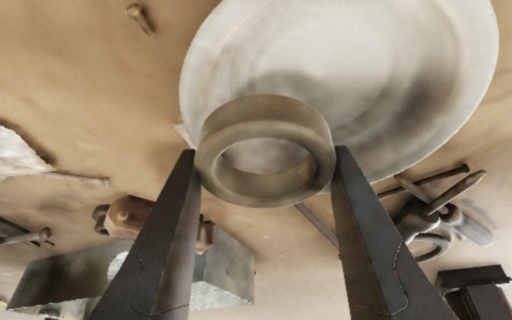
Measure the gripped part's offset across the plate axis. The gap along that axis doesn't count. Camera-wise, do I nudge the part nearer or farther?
nearer

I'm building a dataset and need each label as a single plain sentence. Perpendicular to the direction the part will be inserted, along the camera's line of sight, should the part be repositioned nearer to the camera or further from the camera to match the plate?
It should be repositioned nearer to the camera.

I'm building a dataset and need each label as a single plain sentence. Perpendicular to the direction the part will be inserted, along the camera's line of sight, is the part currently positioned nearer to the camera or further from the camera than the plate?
It is positioned further from the camera.

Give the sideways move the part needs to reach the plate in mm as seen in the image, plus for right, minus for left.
+23.8 mm

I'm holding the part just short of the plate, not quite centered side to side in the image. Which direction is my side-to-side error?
Leftward.

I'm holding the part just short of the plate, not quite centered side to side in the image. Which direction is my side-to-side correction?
Rightward.
